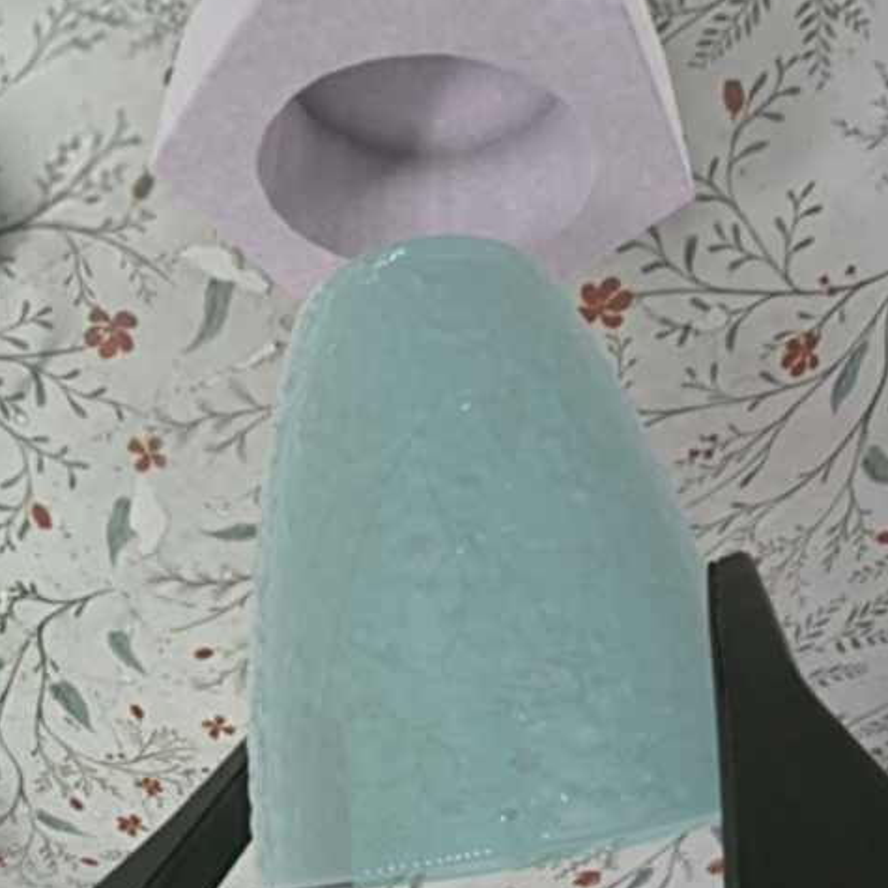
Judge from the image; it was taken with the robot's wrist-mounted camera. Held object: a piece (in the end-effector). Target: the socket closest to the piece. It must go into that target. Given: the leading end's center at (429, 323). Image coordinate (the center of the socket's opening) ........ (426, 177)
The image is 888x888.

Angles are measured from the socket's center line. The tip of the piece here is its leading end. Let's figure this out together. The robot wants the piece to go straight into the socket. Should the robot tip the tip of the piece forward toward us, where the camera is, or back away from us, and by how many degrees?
Forward toward us, 7 degrees.
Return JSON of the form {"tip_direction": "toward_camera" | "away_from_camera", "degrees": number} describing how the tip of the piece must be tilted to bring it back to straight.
{"tip_direction": "toward_camera", "degrees": 7}
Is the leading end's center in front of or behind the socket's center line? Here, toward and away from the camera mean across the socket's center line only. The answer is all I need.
Behind
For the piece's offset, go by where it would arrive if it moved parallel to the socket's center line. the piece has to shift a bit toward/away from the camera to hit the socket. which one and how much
toward, 6 mm
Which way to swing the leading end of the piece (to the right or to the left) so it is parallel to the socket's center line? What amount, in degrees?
Right, 8°
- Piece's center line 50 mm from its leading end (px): (470, 565)
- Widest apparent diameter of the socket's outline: 338 px
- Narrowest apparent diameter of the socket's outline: 216 px
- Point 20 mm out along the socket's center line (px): (425, 257)
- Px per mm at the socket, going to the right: 4.9
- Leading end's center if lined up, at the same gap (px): (424, 306)
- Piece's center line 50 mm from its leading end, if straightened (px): (428, 579)
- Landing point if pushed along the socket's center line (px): (430, 196)
